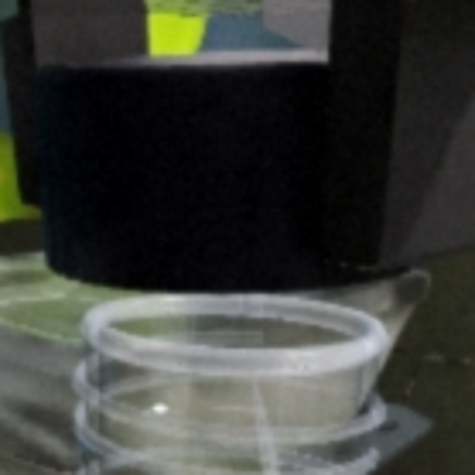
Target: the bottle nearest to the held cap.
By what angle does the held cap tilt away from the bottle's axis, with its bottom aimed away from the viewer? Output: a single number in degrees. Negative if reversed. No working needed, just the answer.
+3
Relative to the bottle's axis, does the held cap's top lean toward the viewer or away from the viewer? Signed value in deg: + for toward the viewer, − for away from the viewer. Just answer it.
+3
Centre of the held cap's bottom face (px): (236, 253)
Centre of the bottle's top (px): (232, 317)
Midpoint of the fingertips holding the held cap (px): (219, 196)
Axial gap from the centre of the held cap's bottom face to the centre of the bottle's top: 6.6 mm
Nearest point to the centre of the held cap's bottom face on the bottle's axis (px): (236, 252)
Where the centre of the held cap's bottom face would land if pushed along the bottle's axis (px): (232, 317)
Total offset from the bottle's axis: 0.3 mm
